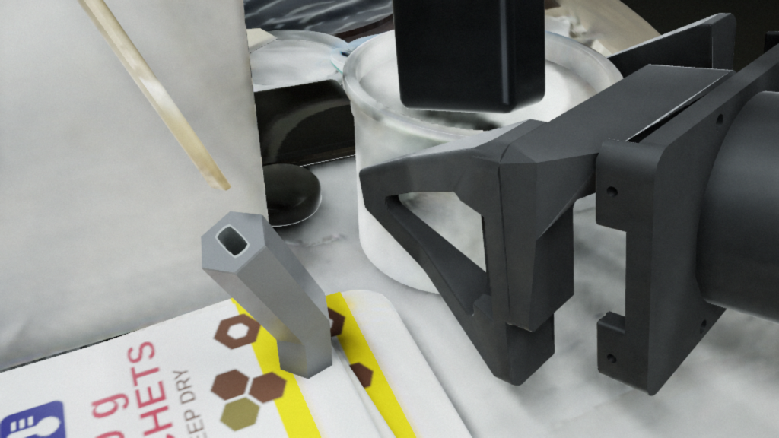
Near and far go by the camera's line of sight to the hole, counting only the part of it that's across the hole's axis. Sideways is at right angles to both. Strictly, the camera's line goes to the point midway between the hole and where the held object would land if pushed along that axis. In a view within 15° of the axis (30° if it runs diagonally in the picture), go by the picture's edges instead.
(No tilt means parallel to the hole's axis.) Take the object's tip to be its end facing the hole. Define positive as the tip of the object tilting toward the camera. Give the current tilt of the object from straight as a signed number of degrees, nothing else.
14
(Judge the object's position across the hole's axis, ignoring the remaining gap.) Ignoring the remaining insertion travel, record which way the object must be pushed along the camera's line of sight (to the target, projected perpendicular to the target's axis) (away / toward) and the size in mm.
Toward, 1.9 mm
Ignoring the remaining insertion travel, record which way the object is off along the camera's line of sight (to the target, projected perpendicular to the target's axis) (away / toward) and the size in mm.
Away, 1.9 mm
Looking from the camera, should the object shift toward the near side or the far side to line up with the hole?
Near side
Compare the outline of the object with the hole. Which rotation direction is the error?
Counterclockwise
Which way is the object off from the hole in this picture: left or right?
right
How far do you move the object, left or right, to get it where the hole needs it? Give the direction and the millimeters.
5.8 mm left
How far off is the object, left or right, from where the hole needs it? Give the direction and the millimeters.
5.8 mm right
